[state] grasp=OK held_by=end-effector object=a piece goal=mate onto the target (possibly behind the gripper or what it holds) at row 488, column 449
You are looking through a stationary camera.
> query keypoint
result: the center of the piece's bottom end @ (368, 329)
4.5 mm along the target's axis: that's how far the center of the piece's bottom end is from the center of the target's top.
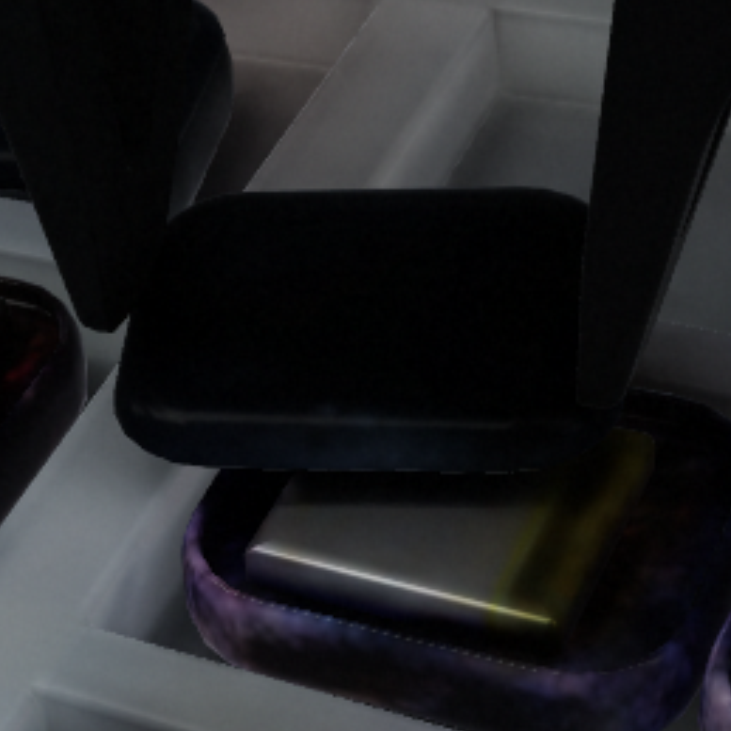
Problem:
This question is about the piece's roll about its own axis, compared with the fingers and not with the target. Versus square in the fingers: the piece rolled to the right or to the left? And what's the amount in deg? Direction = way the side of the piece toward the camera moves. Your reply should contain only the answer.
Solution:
Right, 11.4 degrees
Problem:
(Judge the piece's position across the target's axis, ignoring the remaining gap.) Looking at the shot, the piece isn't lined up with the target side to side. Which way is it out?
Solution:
Left
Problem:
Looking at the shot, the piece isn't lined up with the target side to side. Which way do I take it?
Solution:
Right
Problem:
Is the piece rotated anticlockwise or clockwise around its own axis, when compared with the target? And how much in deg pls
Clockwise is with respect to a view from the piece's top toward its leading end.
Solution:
Anticlockwise, 18.0 degrees
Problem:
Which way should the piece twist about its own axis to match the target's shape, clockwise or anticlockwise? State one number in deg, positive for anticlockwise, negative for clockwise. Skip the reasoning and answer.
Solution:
-18.0
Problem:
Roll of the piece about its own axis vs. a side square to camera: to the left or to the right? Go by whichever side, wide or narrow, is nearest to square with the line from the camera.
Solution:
Left
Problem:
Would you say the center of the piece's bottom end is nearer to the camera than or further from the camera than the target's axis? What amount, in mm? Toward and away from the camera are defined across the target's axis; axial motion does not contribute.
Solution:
Further, 17.9 mm
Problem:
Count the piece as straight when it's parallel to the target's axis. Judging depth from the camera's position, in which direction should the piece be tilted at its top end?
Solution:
Away from the camera's position
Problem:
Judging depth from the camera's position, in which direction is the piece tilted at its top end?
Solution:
Toward the camera's position
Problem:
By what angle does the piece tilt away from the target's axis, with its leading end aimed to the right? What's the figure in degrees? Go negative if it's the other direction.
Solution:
-0.6
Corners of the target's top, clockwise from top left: (353, 365), (661, 428), (558, 629), (238, 548)
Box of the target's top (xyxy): [238, 365, 661, 629]
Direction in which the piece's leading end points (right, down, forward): [0.21, 0.68, 0.70]
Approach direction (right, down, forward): [0.21, 0.70, 0.68]
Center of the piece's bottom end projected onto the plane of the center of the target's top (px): (371, 365)
